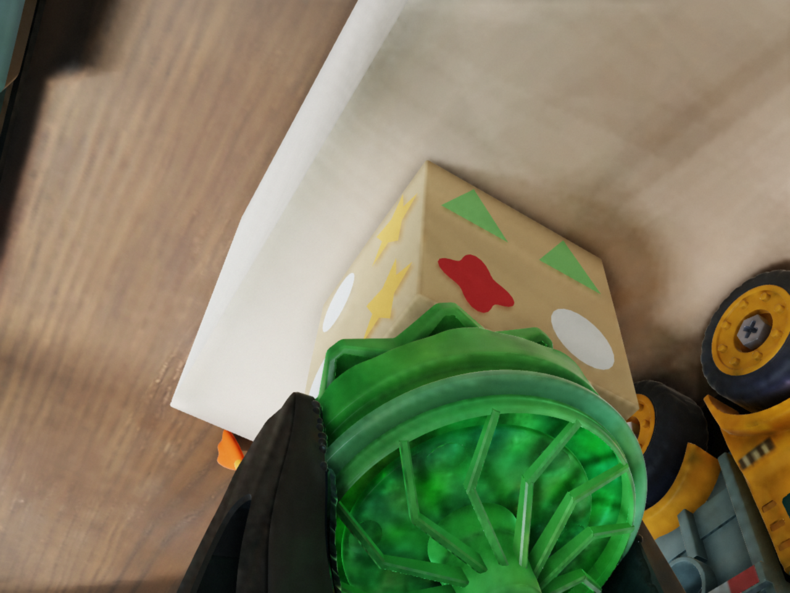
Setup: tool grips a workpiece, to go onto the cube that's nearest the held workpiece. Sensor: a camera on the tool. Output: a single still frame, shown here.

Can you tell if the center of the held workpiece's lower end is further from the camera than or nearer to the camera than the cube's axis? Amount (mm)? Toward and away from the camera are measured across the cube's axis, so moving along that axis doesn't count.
Nearer, 22.3 mm
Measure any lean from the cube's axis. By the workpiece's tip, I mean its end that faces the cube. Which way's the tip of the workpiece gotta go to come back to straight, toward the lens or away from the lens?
Toward
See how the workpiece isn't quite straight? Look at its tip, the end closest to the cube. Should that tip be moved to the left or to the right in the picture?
Right
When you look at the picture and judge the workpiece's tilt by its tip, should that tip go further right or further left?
The tip should go further right.
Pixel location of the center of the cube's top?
(458, 435)
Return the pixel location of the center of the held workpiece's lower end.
(429, 441)
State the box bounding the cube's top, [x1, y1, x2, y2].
[289, 295, 644, 542]
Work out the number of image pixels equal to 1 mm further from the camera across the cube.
3.5
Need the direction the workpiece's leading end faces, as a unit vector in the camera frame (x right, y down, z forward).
[-0.23, -0.45, 0.86]
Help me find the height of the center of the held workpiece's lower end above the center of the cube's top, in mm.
21.8 mm
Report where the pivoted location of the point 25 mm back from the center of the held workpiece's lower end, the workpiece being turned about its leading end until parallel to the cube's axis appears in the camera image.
(424, 583)
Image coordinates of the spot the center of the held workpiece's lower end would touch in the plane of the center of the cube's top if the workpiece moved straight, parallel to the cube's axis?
(433, 348)
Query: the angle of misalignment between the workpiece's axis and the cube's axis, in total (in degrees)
20°
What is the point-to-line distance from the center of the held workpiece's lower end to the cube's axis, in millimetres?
22.8 mm
